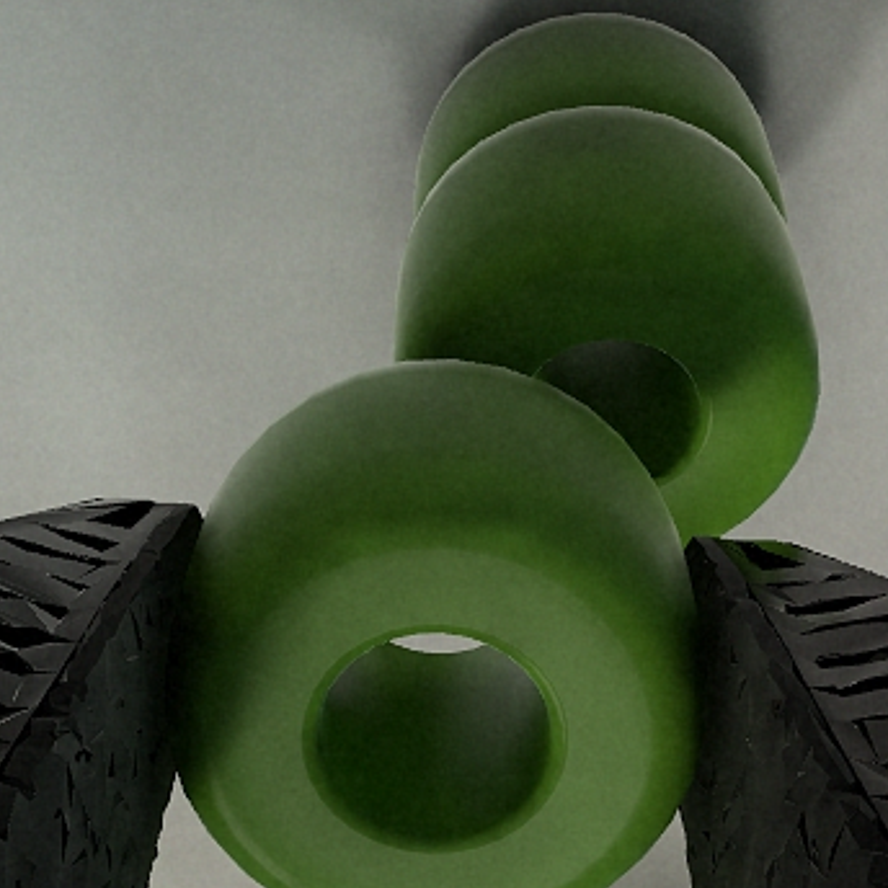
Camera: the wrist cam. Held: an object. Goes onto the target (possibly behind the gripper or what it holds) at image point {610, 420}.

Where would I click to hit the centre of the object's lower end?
(440, 562)

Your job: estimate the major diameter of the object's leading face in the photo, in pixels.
452 px

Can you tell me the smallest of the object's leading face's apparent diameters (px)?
402 px

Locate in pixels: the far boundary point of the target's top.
(613, 578)

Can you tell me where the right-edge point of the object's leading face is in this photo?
(667, 550)

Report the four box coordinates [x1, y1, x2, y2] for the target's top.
[409, 246, 815, 575]

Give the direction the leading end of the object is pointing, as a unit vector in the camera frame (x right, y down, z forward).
[0.00, -0.38, 0.93]

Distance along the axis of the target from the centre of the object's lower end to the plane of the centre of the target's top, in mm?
12 mm

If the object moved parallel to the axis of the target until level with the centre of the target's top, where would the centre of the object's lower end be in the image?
(441, 437)

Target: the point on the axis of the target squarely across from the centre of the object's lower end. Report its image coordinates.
(624, 545)

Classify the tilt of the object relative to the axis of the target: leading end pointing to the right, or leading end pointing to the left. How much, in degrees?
0°

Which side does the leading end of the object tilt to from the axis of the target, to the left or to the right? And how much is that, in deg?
0°

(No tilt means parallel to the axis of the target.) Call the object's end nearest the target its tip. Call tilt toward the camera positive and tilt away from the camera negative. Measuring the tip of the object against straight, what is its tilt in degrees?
-13°

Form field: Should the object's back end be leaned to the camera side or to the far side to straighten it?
The back end should be leaned 13° to the far side.

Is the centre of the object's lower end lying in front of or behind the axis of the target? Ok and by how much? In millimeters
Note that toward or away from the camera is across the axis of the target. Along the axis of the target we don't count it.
behind, 1 mm
